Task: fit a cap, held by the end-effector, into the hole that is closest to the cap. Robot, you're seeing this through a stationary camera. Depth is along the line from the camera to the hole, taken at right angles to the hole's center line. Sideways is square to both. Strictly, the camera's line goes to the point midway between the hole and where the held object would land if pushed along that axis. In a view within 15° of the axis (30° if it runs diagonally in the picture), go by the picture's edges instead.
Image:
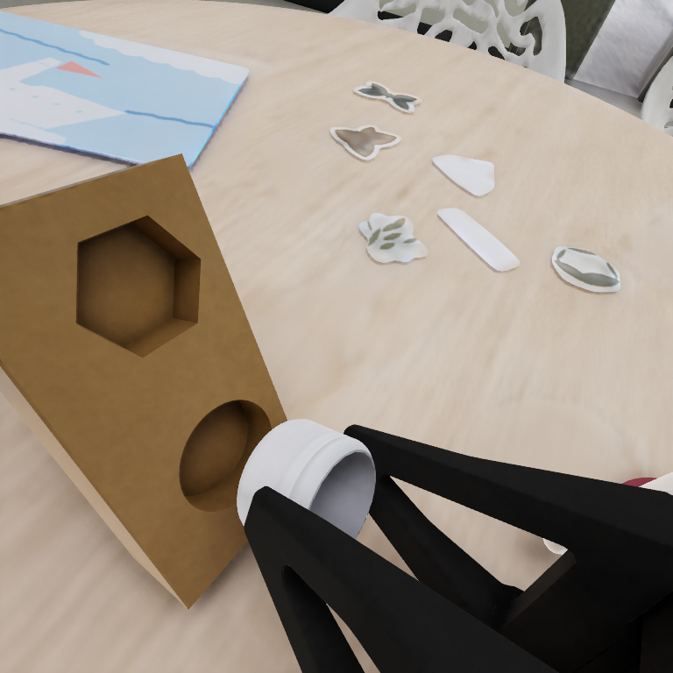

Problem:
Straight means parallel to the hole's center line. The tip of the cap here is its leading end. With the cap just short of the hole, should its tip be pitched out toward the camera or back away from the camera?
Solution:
Back away from the camera

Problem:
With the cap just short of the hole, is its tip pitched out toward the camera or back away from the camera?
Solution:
Out toward the camera

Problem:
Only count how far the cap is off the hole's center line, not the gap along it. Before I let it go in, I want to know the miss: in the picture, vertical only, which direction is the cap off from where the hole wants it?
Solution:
Up

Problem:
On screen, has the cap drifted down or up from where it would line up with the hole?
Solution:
Up

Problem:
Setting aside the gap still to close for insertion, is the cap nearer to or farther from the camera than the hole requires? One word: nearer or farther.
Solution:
nearer

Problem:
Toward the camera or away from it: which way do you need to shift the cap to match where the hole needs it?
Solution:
Away

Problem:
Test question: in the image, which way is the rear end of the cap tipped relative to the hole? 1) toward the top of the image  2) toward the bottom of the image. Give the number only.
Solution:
2

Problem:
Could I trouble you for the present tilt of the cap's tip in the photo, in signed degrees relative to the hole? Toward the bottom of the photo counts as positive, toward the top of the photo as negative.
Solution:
-2°
